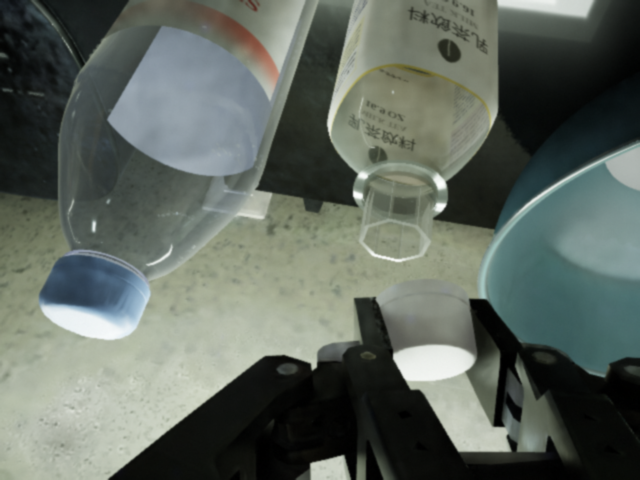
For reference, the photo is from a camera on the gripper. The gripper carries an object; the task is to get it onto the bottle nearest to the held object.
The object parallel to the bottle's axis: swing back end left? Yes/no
yes
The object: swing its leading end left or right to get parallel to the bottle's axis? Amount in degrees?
right, 10 deg
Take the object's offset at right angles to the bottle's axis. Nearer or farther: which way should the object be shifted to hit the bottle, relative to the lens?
Nearer
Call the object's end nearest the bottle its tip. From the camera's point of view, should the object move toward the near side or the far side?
Toward the near side.
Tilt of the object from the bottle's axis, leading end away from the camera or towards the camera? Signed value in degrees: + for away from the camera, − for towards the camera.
1
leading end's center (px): (420, 303)
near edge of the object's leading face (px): (424, 278)
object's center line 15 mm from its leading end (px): (425, 348)
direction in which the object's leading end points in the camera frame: [0.01, -0.80, 0.60]
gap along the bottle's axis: 20.2 mm
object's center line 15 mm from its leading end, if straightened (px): (417, 348)
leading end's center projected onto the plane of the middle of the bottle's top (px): (424, 250)
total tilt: 10 deg
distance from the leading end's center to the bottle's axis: 10.7 mm
